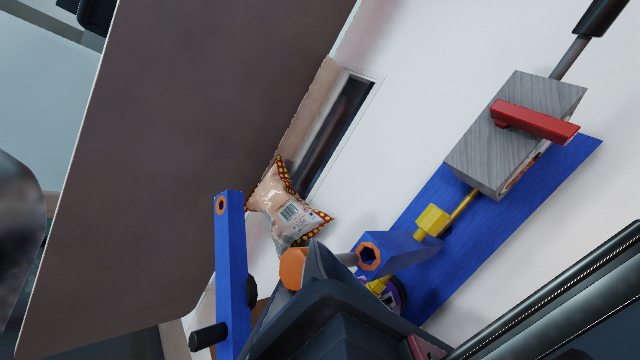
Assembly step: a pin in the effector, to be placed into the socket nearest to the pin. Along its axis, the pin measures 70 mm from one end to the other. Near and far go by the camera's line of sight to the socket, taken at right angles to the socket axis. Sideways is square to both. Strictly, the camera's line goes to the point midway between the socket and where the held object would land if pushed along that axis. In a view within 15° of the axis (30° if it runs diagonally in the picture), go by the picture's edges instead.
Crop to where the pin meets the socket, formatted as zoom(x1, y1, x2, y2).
zoom(320, 200, 420, 300)
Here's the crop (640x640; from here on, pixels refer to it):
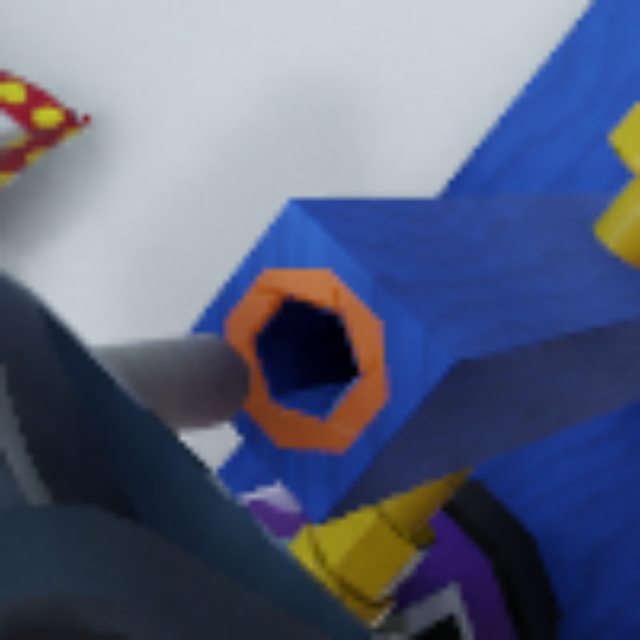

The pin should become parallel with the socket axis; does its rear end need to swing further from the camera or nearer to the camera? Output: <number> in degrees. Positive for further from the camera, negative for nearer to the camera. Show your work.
If it were straight, the pin would be seen about 31° from end-on
It's seen about 27° from end-on
Its rear end leans 31 - 27 = 4° nearer to the camera, so its leading end points further from the camera
Answer: 4

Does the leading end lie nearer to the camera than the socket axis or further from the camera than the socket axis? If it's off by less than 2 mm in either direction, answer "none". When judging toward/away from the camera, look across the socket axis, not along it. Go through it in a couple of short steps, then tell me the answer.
Leading end at (227, 376), socket at (303, 357)
Gap along the axis ≈ 6.0 mm
Pushed straight in, it lands at (252, 371)
Its miss has a component of 52.5 px further from the camera
Scale that way ≈ 7.5 px/mm
Offset = 52.5 / 7.5 = 7.0 mm
Answer: further

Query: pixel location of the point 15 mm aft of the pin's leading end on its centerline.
(165, 386)

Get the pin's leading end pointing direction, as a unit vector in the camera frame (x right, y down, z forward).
[0.57, 0.20, 0.79]

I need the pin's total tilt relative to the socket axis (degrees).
4
